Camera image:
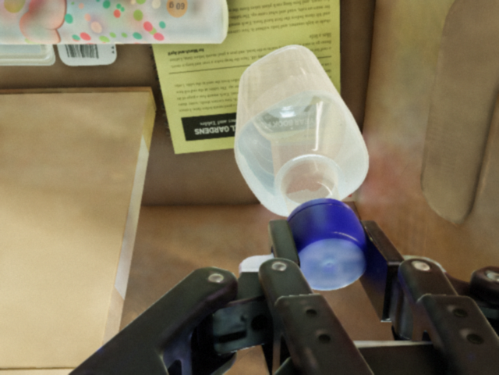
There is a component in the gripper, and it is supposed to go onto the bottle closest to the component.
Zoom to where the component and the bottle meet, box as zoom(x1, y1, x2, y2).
zoom(270, 180, 400, 310)
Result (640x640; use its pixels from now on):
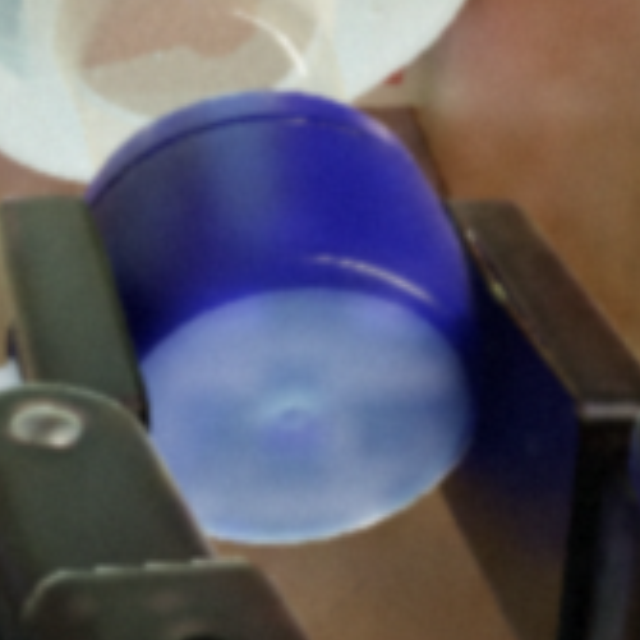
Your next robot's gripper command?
Tilt the component's tail end 6.2 deg toward the camera, pivoting on its leading end. Then guide it straight on.
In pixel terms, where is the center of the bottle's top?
[221, 140]
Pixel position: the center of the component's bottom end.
[249, 225]
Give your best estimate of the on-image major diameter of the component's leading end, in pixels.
358 px
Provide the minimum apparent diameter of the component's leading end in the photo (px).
268 px
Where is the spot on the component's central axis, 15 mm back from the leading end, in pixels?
[278, 355]
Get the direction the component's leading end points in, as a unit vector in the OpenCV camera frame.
[-0.01, -0.58, 0.82]
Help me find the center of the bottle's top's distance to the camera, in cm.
18.5 cm
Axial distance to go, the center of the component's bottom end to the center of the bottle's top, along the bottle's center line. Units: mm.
13.4 mm
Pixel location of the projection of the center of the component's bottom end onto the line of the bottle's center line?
[243, 227]
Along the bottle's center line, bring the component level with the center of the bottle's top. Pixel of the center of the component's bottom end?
[226, 138]
